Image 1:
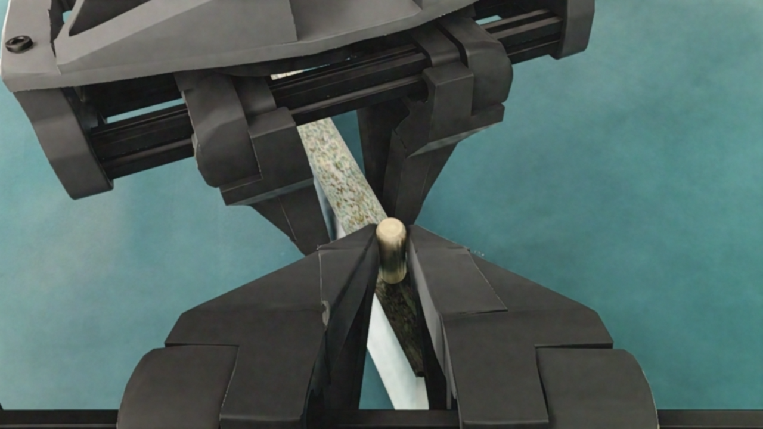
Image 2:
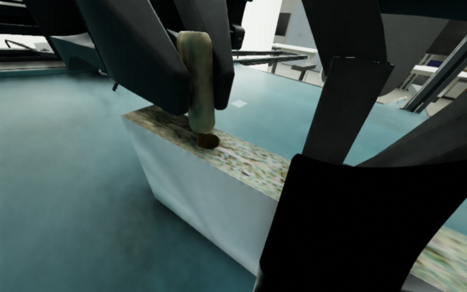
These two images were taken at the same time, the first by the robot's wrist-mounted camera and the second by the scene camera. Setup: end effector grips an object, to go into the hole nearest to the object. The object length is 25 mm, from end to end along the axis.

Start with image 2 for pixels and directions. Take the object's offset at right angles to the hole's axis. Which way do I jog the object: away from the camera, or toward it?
toward

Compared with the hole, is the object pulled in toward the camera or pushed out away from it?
Pushed out

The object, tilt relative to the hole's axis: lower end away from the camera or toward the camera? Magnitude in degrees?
5 deg toward

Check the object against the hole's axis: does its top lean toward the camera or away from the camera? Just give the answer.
away
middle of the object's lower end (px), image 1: (392, 275)
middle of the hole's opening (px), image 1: (392, 272)
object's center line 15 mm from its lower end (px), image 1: (391, 246)
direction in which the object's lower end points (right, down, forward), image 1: [0.03, 0.61, 0.79]
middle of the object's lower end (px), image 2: (203, 129)
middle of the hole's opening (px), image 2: (208, 141)
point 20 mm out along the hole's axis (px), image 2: (207, 73)
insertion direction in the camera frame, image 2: [-0.10, 0.78, 0.62]
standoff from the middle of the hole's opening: 2.7 mm
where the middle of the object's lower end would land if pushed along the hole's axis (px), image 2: (203, 136)
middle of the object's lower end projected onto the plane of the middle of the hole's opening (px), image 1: (392, 280)
